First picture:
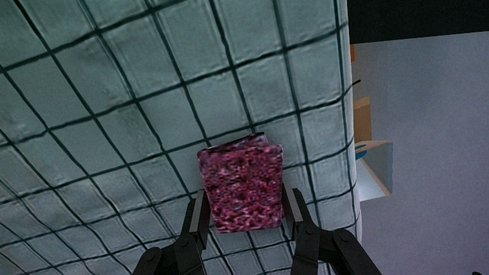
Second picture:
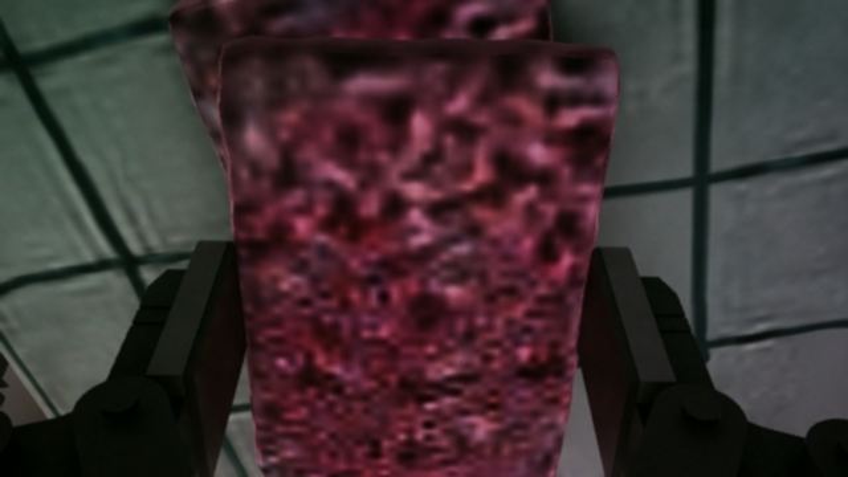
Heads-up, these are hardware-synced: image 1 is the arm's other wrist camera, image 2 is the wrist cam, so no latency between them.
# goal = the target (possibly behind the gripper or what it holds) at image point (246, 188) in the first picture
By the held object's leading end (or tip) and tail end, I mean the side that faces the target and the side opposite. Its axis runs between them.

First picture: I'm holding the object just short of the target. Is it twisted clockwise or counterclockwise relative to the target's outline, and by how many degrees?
Clockwise, 12 degrees.
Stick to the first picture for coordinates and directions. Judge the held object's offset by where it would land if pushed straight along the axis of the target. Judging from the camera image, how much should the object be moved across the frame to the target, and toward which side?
1.5 mm toward the right
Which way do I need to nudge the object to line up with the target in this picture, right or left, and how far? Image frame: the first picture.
Right, 1.5 mm
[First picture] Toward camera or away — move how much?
6.2 mm away from the camera.
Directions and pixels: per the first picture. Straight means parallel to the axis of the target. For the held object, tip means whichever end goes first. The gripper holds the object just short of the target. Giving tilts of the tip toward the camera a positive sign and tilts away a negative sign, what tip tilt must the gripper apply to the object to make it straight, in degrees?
-8°
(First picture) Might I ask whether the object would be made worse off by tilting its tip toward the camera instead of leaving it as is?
Yes
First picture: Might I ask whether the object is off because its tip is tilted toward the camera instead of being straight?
Yes
